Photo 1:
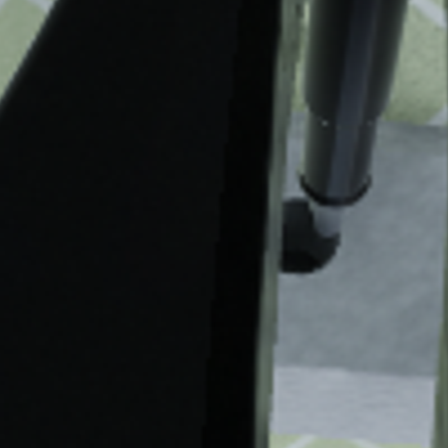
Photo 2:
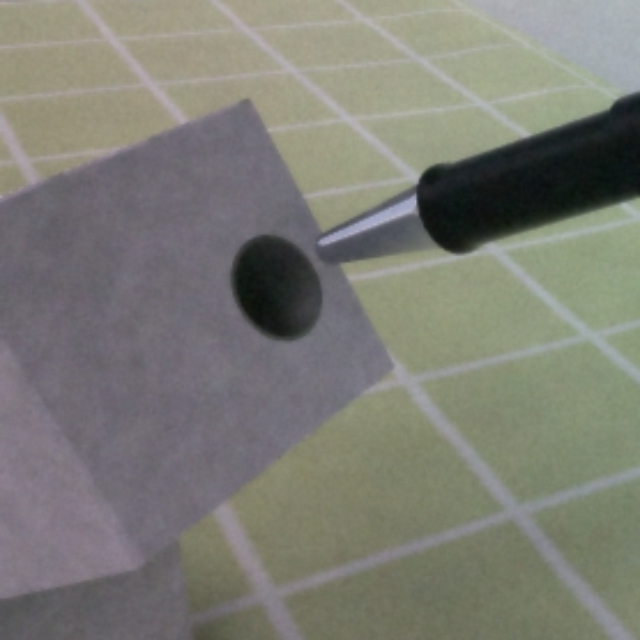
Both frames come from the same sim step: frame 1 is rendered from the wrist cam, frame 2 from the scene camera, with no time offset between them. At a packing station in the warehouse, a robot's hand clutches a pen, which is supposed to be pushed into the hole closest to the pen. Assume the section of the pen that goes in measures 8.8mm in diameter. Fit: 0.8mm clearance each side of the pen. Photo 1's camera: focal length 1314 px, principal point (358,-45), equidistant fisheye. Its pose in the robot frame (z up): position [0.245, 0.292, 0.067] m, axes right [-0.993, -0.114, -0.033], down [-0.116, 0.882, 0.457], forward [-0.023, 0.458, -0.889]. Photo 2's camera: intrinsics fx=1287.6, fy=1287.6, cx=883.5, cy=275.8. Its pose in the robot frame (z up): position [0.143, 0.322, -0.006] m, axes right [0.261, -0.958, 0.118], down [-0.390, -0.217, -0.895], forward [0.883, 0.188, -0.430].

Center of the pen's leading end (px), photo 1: (327,225)
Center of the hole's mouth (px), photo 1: (297,236)
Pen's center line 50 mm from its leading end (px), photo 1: (356,18)
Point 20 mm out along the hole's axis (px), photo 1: (305,175)
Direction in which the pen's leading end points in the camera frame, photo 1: [-0.07, 0.57, 0.82]
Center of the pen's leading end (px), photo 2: (325,249)
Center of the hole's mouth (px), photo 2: (278,288)
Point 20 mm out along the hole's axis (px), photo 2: (426,240)
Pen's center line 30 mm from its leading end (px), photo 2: (578,169)
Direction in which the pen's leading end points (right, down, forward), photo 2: [-0.91, 0.23, 0.36]
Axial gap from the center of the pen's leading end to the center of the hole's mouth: 11.6 mm
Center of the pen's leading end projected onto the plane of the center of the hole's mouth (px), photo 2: (240,277)
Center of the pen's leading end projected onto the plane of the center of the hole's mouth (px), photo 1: (322,257)

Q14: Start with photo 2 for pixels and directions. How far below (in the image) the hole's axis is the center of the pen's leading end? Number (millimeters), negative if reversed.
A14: -2.2

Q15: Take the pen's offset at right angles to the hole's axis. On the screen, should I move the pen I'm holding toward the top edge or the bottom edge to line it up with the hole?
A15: bottom

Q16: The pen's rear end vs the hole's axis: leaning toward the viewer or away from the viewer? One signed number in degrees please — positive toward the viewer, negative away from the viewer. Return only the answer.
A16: -1

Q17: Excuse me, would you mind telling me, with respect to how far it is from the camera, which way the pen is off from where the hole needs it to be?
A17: Too near the camera

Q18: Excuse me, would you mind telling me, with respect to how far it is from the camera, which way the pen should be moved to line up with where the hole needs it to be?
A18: Farther from the camera
